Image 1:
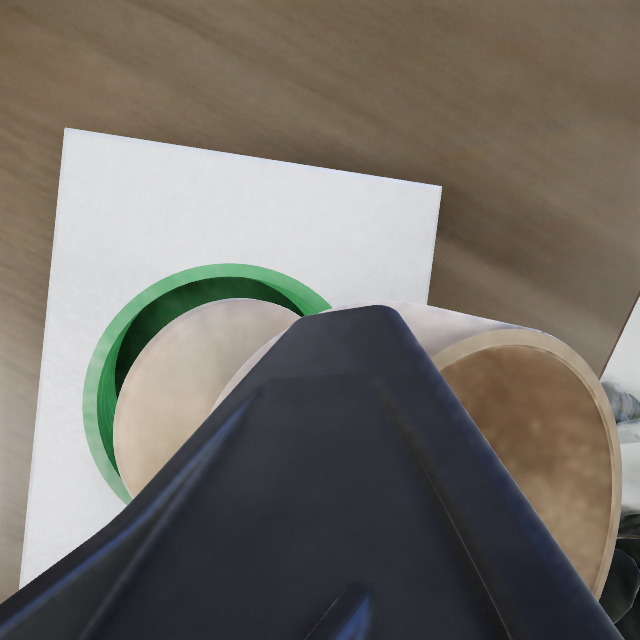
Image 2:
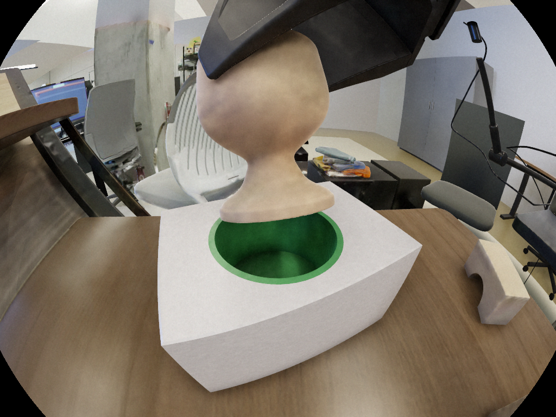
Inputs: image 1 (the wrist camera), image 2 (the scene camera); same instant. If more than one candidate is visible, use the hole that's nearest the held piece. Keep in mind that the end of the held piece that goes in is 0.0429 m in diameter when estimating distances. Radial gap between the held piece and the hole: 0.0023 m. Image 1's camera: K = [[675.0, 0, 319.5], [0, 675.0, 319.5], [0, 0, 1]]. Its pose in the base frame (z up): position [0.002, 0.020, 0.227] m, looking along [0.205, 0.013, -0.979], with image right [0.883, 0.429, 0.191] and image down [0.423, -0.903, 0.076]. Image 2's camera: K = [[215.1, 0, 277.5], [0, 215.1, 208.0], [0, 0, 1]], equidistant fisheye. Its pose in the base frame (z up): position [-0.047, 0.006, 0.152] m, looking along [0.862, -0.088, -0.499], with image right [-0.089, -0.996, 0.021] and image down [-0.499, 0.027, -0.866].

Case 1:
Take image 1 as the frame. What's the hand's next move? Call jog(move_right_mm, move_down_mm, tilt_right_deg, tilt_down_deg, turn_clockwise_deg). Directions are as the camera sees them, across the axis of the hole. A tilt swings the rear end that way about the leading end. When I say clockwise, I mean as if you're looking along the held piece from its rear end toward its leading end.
jog(0.3, -0.3, -23, -3, 0)
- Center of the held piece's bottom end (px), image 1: [232, 417]
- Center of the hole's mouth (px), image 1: [231, 404]
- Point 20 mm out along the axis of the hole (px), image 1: [239, 429]
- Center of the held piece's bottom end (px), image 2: [277, 209]
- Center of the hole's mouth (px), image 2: [275, 231]
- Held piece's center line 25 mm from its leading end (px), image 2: [267, 140]
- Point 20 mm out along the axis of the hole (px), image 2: [276, 183]
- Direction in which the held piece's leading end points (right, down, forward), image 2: [0.13, 0.98, 0.14]
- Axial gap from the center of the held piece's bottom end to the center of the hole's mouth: 9.9 mm
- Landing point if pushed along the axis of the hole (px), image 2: [276, 231]
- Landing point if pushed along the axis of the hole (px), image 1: [229, 405]
